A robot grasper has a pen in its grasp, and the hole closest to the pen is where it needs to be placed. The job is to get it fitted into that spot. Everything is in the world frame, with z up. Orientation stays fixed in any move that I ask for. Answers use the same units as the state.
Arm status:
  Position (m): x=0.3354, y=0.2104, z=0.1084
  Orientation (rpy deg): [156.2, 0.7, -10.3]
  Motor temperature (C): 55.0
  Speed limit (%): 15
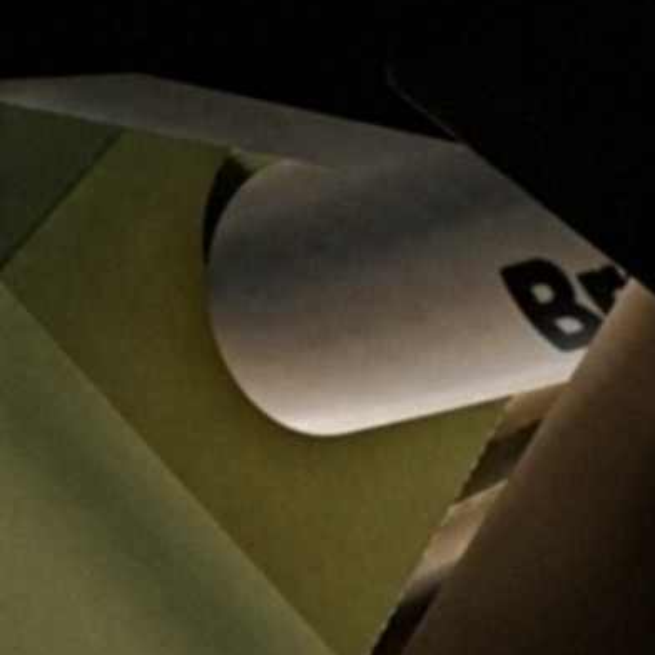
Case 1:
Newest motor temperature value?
55.0 C
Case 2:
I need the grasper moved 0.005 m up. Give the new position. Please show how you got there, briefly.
Now at x=0.3354, y=0.2104, z=0.1084
Move by x=0.0000, y=0.0000, z=0.0050
x: 0.3354 + 0.0000 = 0.3354
y: 0.2104 + 0.0000 = 0.2104
z: 0.1084 + 0.0050 = 0.1134
Answer: x=0.3354, y=0.2104, z=0.1134
